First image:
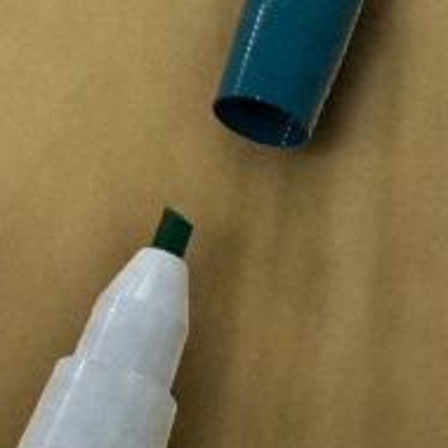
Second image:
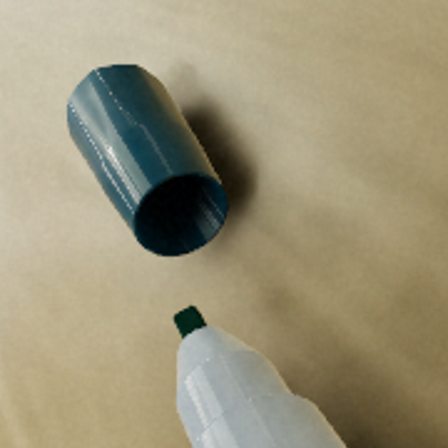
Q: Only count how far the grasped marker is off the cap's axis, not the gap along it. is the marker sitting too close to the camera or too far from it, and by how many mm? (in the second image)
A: too far from the camera, 1.8 mm

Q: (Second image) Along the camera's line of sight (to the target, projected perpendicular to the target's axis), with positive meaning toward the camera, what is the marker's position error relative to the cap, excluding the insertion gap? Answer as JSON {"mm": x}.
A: {"mm": -1.8}

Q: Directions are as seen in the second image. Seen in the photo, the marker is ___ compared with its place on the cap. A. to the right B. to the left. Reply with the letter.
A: B

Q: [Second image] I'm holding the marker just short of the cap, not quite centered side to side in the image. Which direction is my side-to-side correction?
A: Rightward.

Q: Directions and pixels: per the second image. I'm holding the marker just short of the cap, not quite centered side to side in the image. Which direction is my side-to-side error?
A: Leftward.
